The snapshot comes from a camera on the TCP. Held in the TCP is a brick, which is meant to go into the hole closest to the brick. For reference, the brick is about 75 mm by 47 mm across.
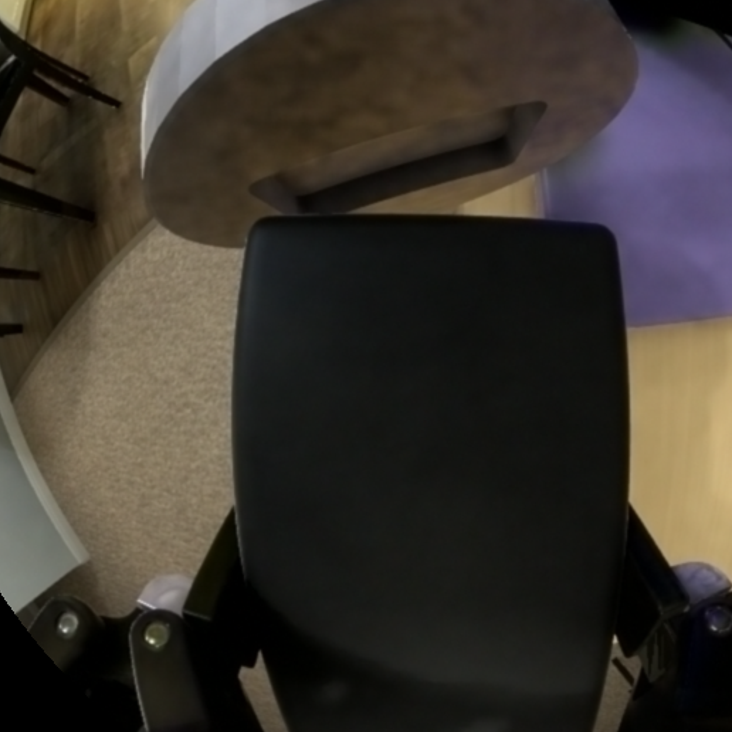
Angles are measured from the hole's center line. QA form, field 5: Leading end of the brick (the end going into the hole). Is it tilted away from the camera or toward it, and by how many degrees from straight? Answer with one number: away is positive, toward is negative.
13°
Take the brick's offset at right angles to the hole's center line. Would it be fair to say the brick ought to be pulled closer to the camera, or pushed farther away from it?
pushed
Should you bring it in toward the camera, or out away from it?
Out away from it
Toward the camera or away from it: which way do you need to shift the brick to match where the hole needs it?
Away
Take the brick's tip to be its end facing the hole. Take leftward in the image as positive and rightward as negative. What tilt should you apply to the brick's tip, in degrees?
17°
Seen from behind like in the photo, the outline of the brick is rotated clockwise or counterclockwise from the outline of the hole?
clockwise
